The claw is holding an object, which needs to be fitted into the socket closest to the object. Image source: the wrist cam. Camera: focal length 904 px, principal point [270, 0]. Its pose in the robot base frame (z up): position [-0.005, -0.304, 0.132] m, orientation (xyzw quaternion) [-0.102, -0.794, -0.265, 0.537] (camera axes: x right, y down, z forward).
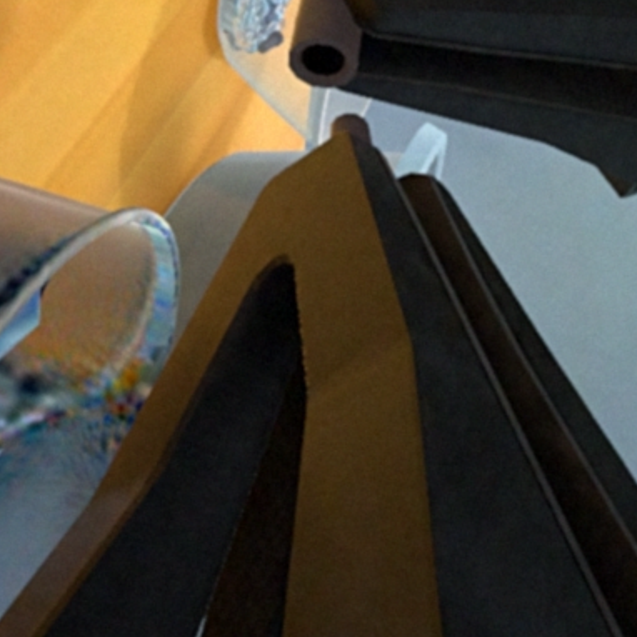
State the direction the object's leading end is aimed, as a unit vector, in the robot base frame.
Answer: [-0.93, 0.07, -0.37]
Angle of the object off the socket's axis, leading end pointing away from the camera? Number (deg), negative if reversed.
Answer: 11
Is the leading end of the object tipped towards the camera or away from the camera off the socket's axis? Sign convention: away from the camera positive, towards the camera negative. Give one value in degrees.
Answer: 11
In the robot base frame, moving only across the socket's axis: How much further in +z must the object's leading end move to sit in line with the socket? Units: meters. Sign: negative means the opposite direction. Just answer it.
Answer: -0.0043
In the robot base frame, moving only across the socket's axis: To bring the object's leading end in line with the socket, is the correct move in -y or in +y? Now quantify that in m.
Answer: -y, 0.0027 m
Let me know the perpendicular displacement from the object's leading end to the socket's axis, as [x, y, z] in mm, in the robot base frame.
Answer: [1.5, -2.7, -4.3]
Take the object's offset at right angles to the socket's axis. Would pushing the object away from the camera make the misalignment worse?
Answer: Yes
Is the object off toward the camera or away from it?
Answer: away
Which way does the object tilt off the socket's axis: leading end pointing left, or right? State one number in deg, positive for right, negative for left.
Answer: -7
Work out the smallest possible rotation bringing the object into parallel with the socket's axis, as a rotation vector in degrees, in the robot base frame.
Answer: [-4, 7, 11]
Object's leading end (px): [349, 128]
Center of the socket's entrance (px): [322, 63]
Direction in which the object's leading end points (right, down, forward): [0.03, -0.47, 0.88]
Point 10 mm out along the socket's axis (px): [311, 123]
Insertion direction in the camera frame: [0.17, -0.62, 0.77]
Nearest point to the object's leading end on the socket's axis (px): [314, 105]
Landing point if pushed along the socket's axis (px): [355, 86]
